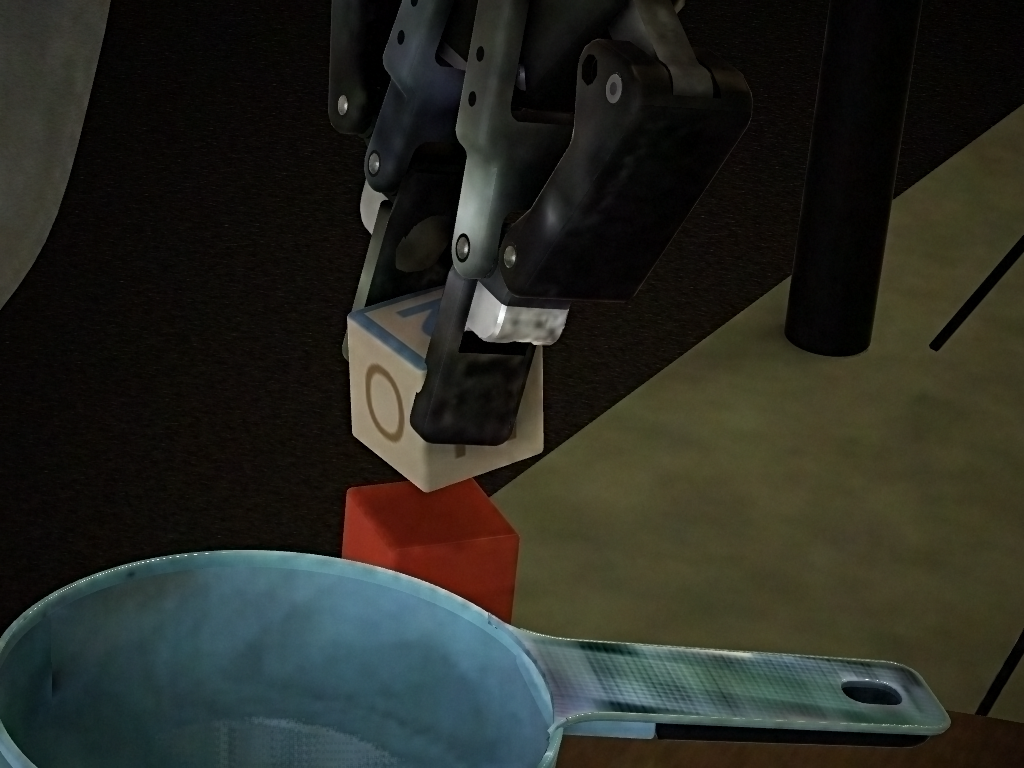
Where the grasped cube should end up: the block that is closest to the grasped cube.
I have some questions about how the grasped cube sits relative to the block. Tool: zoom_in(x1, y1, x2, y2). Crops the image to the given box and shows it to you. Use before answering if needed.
zoom_in(260, 290, 610, 640)
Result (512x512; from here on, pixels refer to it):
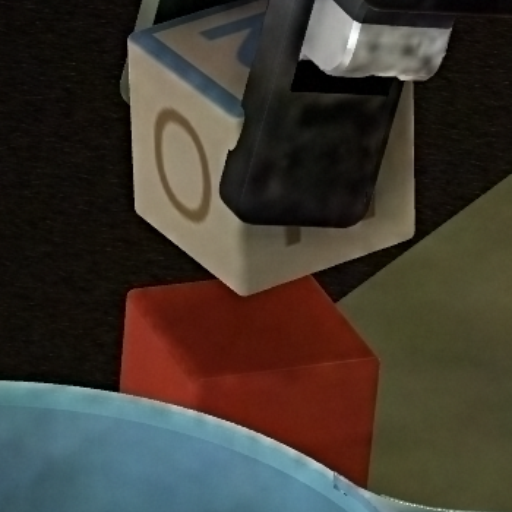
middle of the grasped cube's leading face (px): (274, 226)
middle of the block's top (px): (253, 322)
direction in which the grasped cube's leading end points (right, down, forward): [0.01, 0.87, 0.49]
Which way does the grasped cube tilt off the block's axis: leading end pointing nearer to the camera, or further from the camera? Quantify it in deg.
further, 3°
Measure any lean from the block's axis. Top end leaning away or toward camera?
toward
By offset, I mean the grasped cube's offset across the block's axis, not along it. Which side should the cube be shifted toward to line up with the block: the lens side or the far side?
the lens side
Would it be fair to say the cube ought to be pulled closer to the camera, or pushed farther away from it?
pulled
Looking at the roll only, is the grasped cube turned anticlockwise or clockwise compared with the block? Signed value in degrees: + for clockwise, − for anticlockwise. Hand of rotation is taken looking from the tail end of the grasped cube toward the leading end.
-11
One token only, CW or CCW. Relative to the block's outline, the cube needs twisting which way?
CW
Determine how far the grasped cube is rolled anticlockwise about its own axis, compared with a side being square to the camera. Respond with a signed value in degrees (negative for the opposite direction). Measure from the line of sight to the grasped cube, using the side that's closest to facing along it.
32
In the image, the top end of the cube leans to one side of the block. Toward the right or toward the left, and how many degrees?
Toward the left, 6°
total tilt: 7°
